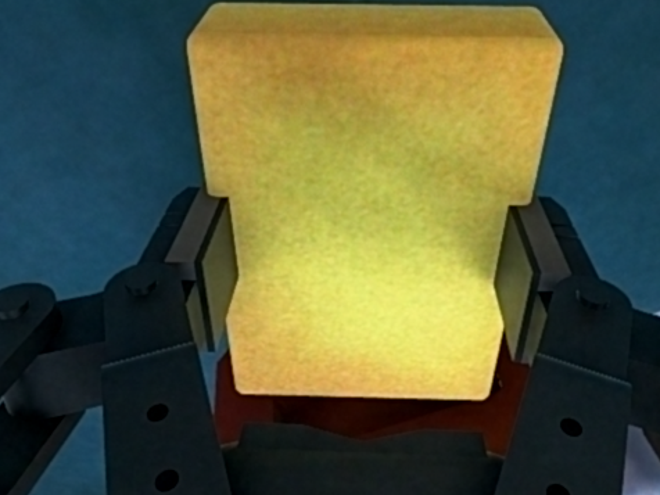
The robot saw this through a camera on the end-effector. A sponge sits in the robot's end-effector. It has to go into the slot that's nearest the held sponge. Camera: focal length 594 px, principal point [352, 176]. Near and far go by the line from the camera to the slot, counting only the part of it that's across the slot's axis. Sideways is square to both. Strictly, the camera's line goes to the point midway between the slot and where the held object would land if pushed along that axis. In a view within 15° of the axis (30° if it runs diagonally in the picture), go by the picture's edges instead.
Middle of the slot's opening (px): [380, 393]
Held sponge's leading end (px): [362, 368]
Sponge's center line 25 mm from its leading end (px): [362, 304]
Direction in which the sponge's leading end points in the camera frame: [0.01, 0.83, 0.56]
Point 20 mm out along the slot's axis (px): [359, 356]
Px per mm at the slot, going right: 3.4
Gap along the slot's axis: 16.0 mm
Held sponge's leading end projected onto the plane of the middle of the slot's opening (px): [378, 397]
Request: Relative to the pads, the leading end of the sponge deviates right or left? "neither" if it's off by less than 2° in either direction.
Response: neither
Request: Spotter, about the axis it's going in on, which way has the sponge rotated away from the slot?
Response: Clockwise
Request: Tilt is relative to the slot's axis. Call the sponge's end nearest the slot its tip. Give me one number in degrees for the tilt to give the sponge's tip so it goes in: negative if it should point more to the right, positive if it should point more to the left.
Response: -19°
